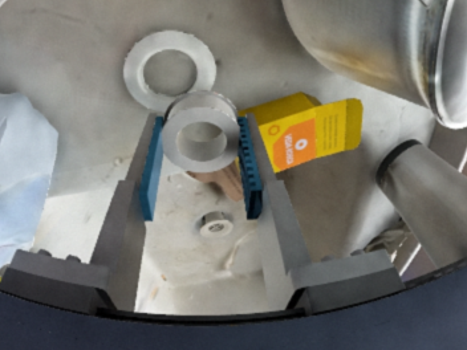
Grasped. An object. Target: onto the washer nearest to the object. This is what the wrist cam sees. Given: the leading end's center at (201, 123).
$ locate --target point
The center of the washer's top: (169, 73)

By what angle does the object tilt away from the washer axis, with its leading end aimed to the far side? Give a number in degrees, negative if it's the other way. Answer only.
3
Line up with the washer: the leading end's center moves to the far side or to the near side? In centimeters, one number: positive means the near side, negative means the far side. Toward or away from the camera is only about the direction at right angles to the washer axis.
1.39
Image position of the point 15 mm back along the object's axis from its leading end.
(201, 142)
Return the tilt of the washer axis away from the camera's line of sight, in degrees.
25°
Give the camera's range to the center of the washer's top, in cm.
17.0 cm
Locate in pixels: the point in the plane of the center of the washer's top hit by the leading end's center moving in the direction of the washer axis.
(192, 91)
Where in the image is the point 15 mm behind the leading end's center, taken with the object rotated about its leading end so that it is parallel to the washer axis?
(207, 142)
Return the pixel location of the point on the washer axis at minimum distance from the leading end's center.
(174, 104)
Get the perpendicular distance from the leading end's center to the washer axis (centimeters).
1.73 cm
